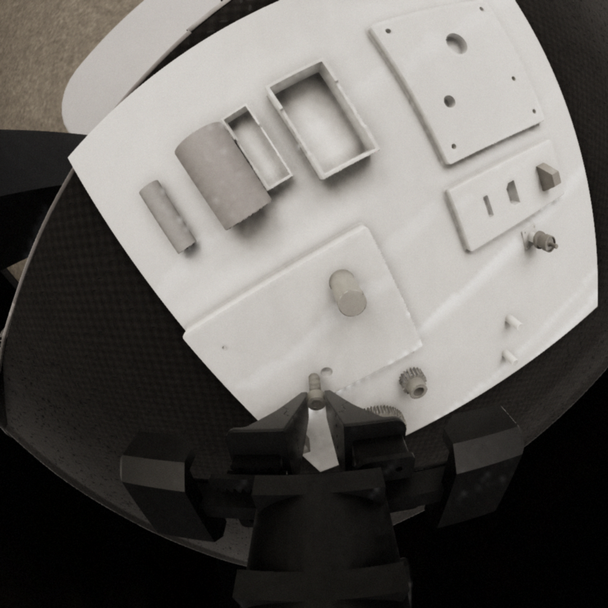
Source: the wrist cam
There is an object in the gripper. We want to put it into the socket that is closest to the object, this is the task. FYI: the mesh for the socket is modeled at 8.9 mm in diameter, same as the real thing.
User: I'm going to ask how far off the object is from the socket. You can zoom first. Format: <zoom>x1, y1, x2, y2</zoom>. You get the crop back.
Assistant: <zoom>270, 310, 370, 410</zoom>
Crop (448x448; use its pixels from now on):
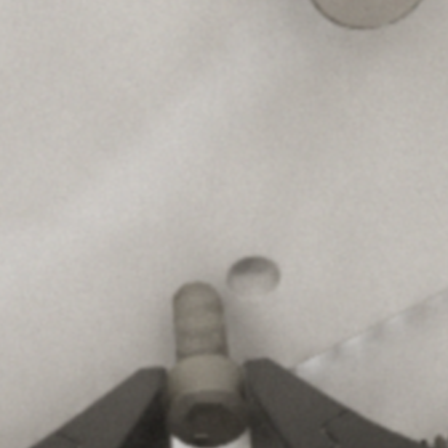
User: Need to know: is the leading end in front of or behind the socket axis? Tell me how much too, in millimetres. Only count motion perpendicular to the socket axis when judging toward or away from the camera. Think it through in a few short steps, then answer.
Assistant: Leading end at [197, 300], socket at [253, 278]
Gap along the axis ≈ 7.2 mm
Pushed straight in, it lands at [193, 274]
Its miss has a component of 12.8 px toward the viewer
Scale that way ≈ 4.64 px/mm
Offset = 12.8 / 4.64 = 2.8 mm
Final answer: 2.8 mm in front
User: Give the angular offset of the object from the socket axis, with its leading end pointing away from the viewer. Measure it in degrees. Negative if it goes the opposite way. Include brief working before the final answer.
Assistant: If it were straight, the object would be seen about 38° from end-on
It's seen about 39° from end-on
Its rear end leans 39 - 38 = 1° away from the viewer, so its leading end points toward the viewer
Final answer: -1
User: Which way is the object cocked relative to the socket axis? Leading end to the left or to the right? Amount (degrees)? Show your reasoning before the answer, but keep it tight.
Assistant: Leading end at [197, 300]
20 mm back along its center line: [205, 382]
If it were straight, that would be at [207, 380]
The difference has a component of 2.0 px to the left
At about 6.59 px/mm, that's 2.0 / 6.59 = 0.3 mm
Its rear end leans asin(0.3 / 20) = 1° that way, so its leading end points to the right
Final answer: 1° right
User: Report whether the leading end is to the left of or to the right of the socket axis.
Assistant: left
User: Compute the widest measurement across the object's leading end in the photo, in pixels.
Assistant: 50
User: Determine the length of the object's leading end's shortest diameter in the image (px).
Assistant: 38
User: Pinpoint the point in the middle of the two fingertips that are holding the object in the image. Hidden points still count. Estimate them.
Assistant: [214, 381]
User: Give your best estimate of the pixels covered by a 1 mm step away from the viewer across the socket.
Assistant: 4.6
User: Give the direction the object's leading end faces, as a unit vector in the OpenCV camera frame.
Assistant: [-0.04, -0.42, 0.91]
